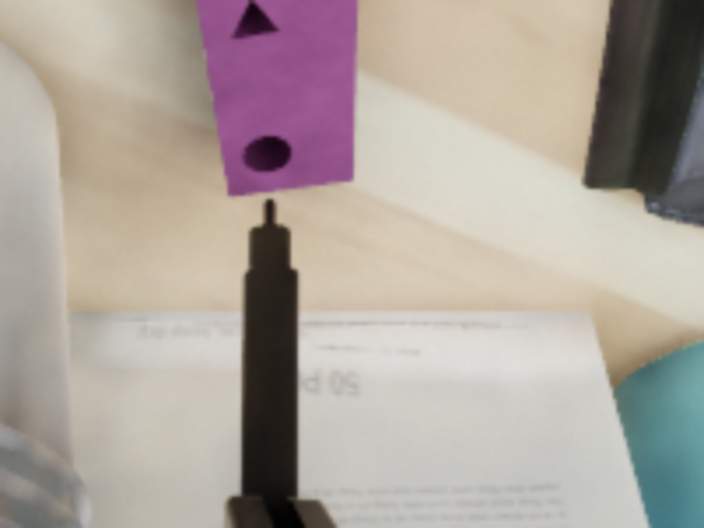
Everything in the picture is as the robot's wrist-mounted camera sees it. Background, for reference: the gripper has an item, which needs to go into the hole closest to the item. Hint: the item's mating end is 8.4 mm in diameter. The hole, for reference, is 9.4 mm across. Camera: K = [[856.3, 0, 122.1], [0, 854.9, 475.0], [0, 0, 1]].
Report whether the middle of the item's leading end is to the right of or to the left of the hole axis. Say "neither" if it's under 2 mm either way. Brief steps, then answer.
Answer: Leading end at [269, 199], hole at [267, 154]
Gap along the axis ≈ 2.9 mm
Pushed straight in, it lands at [269, 188]
Its miss has a component of 0.7 px to the right
Scale that way ≈ 5.11 px/mm
Offset = 0.7 / 5.11 = 0.1 mm
Answer: neither
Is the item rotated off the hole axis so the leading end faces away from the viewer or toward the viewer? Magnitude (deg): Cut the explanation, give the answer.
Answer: toward, 17°
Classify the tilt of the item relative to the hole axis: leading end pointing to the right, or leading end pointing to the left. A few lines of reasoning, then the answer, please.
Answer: Leading end at [269, 199]
50 mm back along its center line: [268, 442]
If it were straight, that would be at [279, 417]
The difference has a component of 13.3 px to the left
At about 5.4 px/mm, that's 13.3 / 5.4 = 2.5 mm
Its tail end leans asin(2.5 / 50) = 3° that way, so its leading end points to the right
Answer: right
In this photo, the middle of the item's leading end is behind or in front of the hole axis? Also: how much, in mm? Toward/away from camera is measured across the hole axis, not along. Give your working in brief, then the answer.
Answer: Leading end at [269, 199], hole at [267, 154]
Gap along the axis ≈ 2.9 mm
Pushed straight in, it lands at [269, 188]
Its miss has a component of 34.0 px away from the viewer
Scale that way ≈ 3.6 px/mm
Offset = 34.0 / 3.6 = 9.4 mm
Answer: behind, 9.4 mm
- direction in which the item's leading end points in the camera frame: [0.03, -0.99, 0.11]
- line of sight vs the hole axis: 46°
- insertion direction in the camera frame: [0.03, -0.92, 0.40]
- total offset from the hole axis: 9.4 mm
